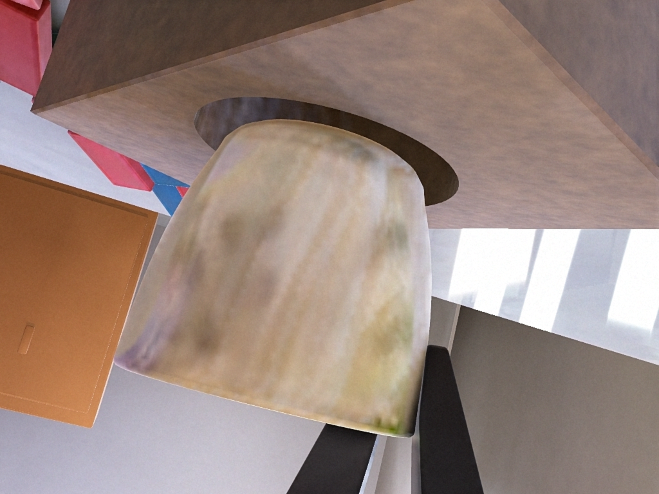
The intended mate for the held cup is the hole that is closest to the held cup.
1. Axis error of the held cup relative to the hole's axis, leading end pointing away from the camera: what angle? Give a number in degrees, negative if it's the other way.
-1

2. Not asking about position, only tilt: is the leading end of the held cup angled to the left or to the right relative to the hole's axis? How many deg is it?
0°

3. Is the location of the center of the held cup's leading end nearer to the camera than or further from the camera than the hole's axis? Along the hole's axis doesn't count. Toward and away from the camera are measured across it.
Nearer

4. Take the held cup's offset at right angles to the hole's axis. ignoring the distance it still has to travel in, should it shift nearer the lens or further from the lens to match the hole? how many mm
further from the lens, 10.5 mm

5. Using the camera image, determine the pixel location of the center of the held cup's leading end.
(327, 153)

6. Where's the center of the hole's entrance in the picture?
(325, 160)

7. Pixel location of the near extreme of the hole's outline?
(338, 109)

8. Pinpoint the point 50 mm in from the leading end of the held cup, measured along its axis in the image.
(264, 398)

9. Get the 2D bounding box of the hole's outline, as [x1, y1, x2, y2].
[195, 96, 458, 207]

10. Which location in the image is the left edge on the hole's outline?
(194, 125)

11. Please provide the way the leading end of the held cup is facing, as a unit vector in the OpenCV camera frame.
[0.24, -0.95, 0.19]

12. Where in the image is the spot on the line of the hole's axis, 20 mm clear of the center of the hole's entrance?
(302, 247)

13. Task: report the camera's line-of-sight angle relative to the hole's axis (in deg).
72°

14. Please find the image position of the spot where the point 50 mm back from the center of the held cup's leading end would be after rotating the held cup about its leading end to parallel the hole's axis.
(263, 398)

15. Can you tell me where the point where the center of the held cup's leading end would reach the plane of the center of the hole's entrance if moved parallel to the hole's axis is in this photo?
(329, 144)
